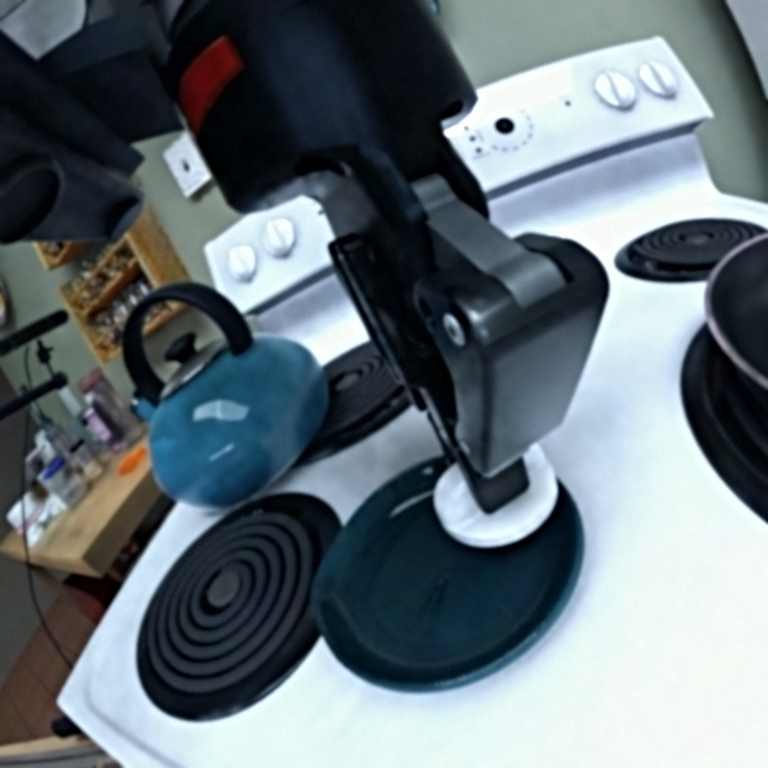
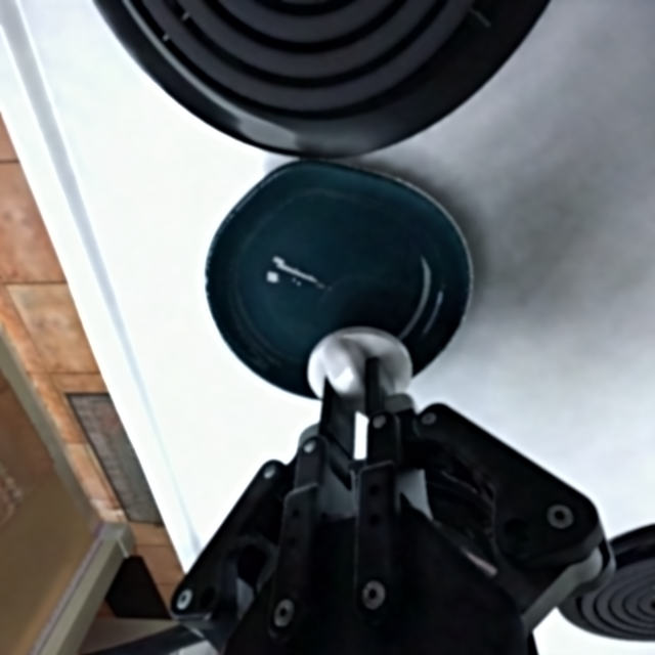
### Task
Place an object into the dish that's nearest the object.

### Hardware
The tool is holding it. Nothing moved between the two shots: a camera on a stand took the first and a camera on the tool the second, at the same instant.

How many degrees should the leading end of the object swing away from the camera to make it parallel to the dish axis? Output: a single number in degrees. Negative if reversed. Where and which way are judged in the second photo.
4
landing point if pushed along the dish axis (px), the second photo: (359, 357)
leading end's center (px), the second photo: (359, 368)

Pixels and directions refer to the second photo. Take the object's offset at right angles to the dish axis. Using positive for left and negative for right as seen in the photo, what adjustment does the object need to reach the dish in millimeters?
+12.9 mm

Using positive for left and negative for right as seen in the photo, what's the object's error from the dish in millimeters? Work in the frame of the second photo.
-12.9 mm
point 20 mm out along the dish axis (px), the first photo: (413, 521)
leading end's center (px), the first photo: (497, 496)
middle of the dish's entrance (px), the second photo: (334, 301)

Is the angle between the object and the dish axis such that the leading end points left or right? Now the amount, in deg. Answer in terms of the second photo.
0°
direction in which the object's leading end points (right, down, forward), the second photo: [0.05, -0.56, 0.83]
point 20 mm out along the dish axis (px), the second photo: (333, 321)
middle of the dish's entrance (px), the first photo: (432, 548)

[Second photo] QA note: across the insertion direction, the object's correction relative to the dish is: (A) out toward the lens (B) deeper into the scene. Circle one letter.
A

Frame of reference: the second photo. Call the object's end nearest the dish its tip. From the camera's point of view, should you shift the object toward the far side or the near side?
The near side
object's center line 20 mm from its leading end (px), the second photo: (360, 396)
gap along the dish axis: 10.5 mm
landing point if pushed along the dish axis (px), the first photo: (503, 511)

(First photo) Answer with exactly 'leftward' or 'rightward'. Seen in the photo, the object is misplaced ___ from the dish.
rightward

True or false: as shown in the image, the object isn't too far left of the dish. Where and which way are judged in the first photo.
True
